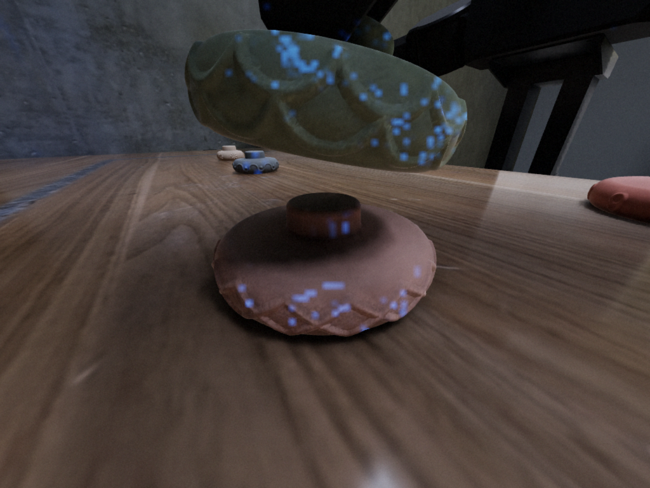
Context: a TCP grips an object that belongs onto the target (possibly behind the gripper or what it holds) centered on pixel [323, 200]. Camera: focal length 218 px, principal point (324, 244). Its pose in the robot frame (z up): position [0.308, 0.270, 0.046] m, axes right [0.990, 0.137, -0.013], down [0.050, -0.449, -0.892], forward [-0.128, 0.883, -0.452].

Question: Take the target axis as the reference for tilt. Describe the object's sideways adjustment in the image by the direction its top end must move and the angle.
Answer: Left, 11°
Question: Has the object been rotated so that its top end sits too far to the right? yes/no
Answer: yes
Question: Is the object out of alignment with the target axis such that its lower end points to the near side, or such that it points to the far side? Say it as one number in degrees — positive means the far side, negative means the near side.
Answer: 0
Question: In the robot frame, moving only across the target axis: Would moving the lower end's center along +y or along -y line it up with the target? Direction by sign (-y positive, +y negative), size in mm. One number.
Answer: -4
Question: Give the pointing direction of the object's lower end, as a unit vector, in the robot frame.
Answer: [-0.19, -0.02, -0.98]
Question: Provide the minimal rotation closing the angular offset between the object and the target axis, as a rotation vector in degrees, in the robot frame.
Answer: [1, -11, 0]
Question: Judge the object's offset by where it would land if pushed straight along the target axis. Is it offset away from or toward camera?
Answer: Toward
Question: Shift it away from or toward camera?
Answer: Away
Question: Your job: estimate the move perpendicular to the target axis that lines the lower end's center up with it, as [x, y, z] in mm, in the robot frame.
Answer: [-1.0, 3.9, 0.0]
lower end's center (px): (323, 150)
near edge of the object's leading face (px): (324, 164)
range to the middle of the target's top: 7.6 cm
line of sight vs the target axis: 74 degrees
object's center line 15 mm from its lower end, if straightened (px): (322, 88)
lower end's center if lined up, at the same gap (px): (322, 149)
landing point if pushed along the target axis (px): (324, 203)
